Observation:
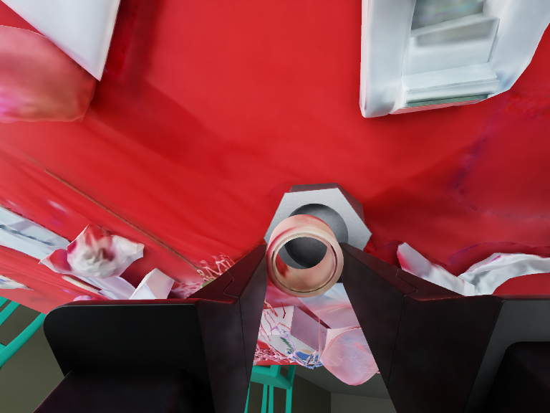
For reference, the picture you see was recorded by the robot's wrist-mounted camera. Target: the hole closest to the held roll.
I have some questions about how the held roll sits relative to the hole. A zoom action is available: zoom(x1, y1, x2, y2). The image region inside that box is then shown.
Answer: zoom(230, 170, 370, 310)
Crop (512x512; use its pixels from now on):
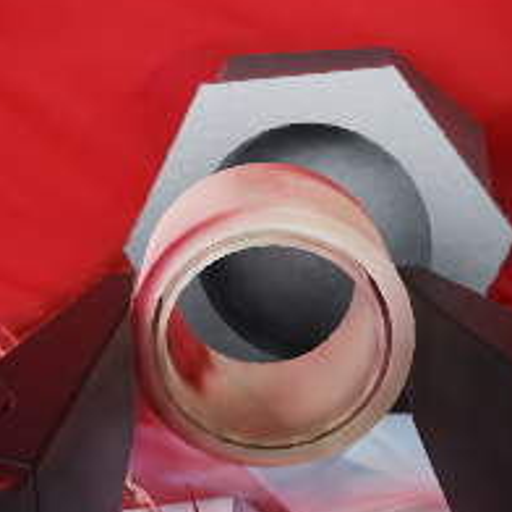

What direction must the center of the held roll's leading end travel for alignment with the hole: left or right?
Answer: Right

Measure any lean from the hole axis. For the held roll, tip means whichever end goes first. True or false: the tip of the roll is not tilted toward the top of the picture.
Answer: False

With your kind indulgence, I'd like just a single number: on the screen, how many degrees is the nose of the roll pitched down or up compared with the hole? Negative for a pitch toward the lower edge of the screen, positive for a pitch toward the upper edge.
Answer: +16°

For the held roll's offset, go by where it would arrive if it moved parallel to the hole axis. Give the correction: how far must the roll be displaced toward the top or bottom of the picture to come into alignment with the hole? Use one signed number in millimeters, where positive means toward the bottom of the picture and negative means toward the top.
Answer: -4.7 mm

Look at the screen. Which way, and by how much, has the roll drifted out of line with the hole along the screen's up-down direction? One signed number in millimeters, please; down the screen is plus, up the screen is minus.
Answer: +4.7 mm

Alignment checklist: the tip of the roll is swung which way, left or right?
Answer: left

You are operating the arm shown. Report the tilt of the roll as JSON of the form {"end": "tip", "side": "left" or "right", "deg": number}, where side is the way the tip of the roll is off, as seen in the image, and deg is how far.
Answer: {"end": "tip", "side": "left", "deg": 9}

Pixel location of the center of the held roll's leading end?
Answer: [263, 279]

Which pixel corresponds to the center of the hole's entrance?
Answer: [307, 242]

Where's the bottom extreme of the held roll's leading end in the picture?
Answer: [262, 388]

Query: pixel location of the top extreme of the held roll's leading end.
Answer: [265, 161]

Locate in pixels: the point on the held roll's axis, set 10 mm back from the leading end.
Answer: [267, 313]

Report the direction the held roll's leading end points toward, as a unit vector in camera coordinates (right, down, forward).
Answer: [0.07, -0.27, 0.96]

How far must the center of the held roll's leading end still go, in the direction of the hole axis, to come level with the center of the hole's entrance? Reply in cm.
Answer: Unclear from nearly end-on: roughly 0.50 to 1.80 cm. A look from the side would settle it.

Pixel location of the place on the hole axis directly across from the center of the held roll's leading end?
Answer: [304, 249]

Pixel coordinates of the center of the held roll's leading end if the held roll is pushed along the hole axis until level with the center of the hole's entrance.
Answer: [269, 270]
